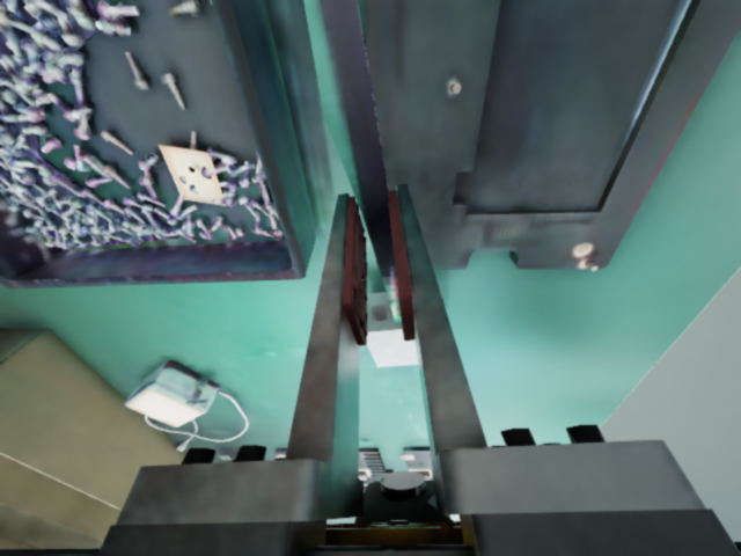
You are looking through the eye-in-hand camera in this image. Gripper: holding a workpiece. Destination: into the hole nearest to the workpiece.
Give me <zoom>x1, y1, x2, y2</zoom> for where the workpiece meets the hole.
<zoom>340, 240, 460, 360</zoom>
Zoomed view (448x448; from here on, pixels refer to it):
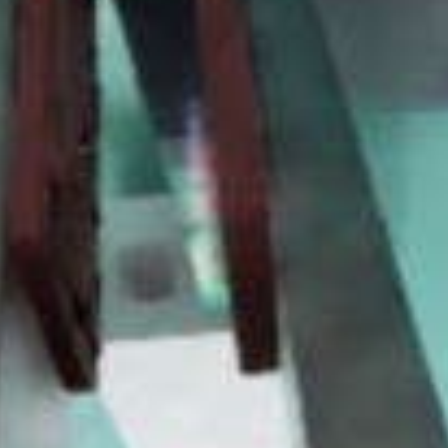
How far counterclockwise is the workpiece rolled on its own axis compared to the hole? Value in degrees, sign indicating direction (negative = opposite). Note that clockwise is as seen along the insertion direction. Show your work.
Across its leading end, its midline runs from x=204, y=280 to x=227, y=278
Matched to the hole, that would run from x=204, y=280 to x=227, y=278
So it's rolled about 0°
Answer: 0
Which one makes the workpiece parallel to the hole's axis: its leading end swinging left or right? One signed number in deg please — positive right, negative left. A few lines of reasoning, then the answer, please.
Leading end at x=215, y=279
50 mm back along its center line: x=166, y=34
If it were straight, that would be at x=165, y=39
The difference has a component of 2.2 px right
At about 10.01 px/mm, that's 2.2 / 10.01 = 0.2 mm
Its rear end leans asin(0.2 / 50) = 0° that way
Answer: 0
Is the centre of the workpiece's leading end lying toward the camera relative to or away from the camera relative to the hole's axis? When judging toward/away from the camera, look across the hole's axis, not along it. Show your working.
Leading end at x=215, y=279, hole at x=145, y=271
Gap along the axis ≈ 0.9 mm
Pushed straight in, it lands at x=216, y=282
Its miss has a component of 28.1 px toward the camera
Scale that way ≈ 6.19 px/mm
Offset = 28.1 / 6.19 = 4.5 mm
Answer: Toward
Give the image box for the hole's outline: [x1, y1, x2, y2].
[118, 240, 173, 304]
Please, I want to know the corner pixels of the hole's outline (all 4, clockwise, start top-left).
x=118, y=245, x=170, y=240, x=173, y=299, x=119, y=304
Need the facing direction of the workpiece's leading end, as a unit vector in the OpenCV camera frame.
[0.18, 0.60, 0.78]
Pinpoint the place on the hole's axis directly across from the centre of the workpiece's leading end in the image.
x=144, y=268
